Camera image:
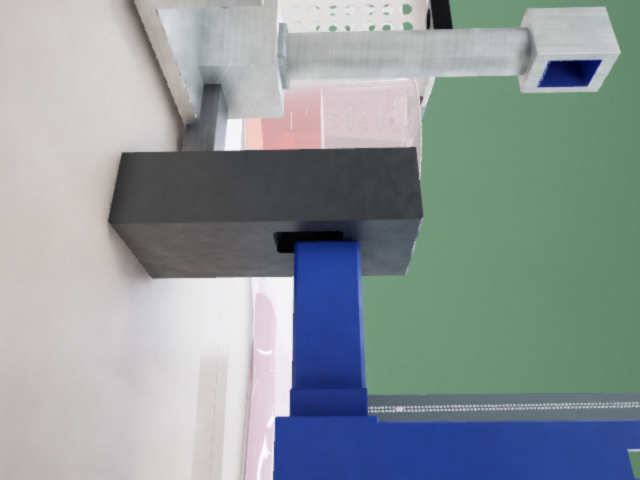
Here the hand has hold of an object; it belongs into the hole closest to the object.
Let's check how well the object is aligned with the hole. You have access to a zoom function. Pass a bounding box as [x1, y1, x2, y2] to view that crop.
[180, 180, 480, 480]
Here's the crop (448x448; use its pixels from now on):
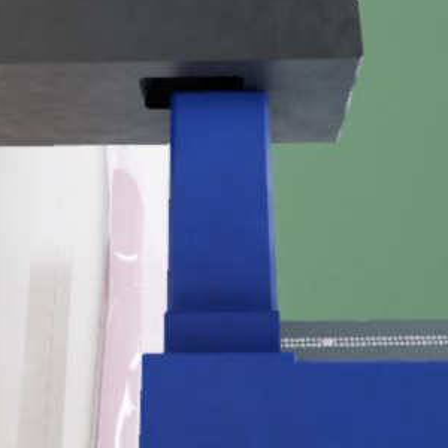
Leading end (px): [220, 102]
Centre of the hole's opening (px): [192, 93]
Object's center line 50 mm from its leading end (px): [223, 379]
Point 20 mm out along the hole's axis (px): [192, 193]
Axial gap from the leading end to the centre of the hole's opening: 1.2 mm
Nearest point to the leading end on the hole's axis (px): [192, 98]
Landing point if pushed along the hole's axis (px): [220, 97]
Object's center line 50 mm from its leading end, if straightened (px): [223, 379]
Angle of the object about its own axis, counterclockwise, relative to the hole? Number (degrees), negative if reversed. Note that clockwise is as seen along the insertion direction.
0
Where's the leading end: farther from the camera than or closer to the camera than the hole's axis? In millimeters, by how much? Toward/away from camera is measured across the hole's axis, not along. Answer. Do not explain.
Farther, 1.6 mm
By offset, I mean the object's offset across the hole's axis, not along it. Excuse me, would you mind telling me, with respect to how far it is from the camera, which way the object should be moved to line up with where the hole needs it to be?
Nearer the camera
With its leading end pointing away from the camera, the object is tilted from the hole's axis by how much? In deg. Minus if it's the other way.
0
